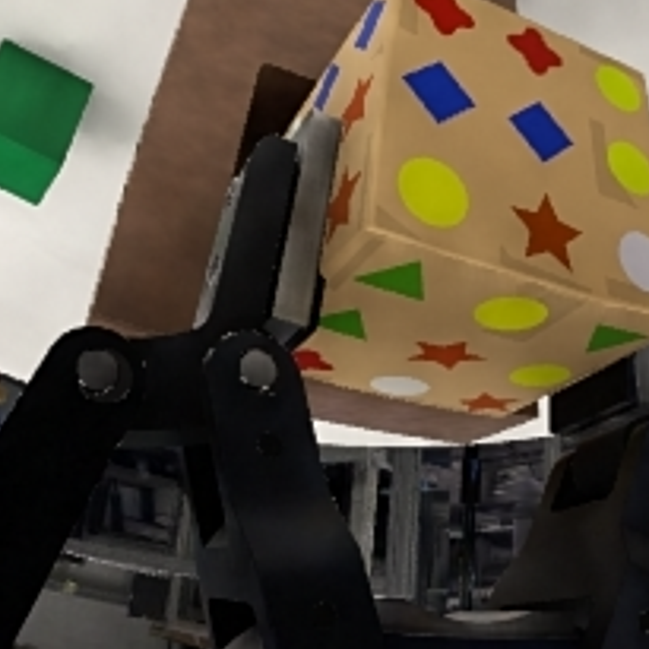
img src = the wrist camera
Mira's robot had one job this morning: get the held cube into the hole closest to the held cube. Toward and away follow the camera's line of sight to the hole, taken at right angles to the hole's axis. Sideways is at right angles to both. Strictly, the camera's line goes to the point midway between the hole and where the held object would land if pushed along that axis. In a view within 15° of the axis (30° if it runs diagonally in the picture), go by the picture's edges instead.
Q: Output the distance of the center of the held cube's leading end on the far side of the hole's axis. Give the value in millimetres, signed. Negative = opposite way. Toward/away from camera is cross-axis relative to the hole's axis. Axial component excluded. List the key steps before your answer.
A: Leading end at (385, 276), hole at (352, 189)
Gap along the axis ≈ 19.9 mm
Pushed straight in, it lands at (346, 307)
Its miss has a component of 87.0 px closer to the camera
Scale that way ≈ 3.5 px/mm
Offset = 87.0 / 3.5 = 24.9 mm
Final answer: -24.9

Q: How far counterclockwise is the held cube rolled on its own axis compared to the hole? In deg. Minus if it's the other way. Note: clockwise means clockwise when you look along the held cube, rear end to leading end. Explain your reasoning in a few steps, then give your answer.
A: Across its leading end, its midline runs from (262, 238) to (496, 307)
Matched to the hole, that would run from (261, 241) to (495, 304)
So it's rolled about 2° clockwise
Final answer: -2

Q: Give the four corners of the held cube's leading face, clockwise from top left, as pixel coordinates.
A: (283, 133), (494, 207), (496, 420), (238, 362)
